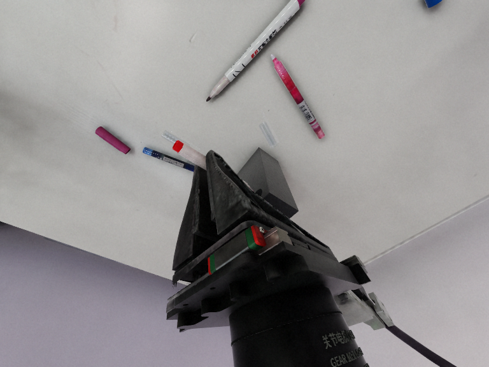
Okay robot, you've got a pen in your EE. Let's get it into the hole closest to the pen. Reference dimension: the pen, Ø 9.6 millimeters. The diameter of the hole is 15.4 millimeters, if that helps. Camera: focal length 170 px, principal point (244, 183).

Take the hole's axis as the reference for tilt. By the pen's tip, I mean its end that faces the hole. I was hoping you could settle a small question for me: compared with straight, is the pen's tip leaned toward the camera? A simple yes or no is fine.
No
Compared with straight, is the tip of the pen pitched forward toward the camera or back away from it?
The tip is pitched back away from the camera.
